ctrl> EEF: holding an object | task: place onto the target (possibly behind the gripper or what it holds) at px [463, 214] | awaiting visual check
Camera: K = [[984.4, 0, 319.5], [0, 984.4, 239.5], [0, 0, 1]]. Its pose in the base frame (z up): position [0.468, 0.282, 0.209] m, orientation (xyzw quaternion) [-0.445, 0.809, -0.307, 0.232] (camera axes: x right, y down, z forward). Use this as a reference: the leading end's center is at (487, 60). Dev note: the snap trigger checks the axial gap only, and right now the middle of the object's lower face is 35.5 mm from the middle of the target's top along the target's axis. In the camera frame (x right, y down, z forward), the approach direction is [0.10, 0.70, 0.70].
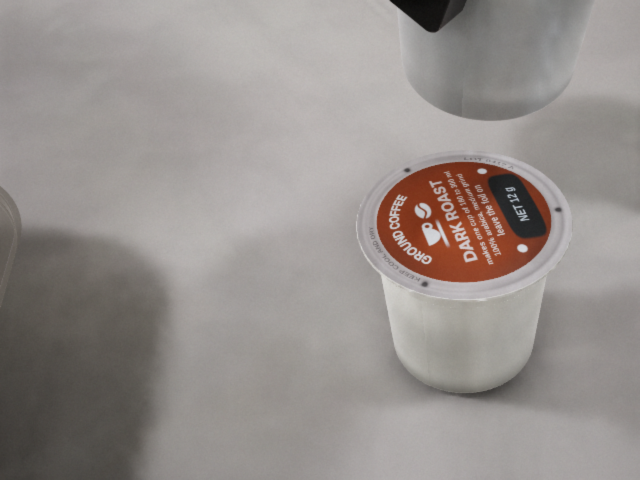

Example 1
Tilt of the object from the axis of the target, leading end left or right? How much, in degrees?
left, 3°

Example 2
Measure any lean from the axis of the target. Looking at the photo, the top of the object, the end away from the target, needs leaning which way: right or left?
left

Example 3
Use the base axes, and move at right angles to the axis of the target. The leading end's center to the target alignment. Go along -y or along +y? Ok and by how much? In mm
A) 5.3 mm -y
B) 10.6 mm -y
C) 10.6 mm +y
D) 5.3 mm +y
C

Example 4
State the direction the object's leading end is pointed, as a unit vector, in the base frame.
[0.15, -0.05, -0.99]

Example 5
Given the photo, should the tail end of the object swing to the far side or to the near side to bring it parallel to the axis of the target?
far side

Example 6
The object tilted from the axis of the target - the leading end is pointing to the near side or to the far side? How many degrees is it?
far side, 9°

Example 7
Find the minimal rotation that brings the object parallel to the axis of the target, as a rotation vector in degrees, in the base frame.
[3, 9, 0]

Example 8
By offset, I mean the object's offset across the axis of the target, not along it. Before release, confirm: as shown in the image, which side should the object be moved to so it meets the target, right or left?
Left

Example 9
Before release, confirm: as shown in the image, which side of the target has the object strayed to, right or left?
Right

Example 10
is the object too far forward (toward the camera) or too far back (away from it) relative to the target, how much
too far back, 11.2 mm

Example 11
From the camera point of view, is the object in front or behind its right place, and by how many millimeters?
Behind, 11.2 mm

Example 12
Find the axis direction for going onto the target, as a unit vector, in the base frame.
[0.00, 0.00, -1.00]
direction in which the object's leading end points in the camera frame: [0.06, 0.58, 0.81]
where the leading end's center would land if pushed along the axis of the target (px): (484, 182)
